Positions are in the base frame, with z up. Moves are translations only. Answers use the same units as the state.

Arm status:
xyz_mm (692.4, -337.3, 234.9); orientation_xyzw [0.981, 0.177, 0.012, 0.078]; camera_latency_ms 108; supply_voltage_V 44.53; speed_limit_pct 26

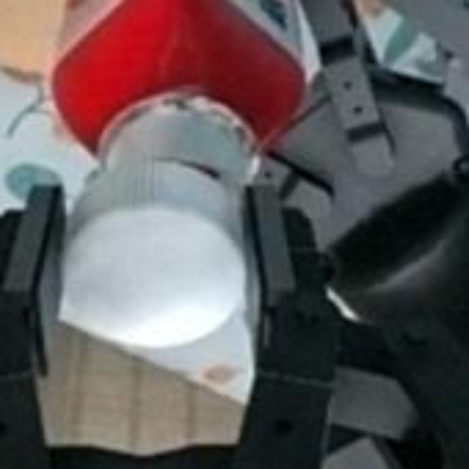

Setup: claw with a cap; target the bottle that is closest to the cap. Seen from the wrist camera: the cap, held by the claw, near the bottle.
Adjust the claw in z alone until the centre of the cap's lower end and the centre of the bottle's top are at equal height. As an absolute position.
(692.4, -337.3, 227.4)
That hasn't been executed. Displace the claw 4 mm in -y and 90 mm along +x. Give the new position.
(782.4, -341.3, 234.9)
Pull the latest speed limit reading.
26%
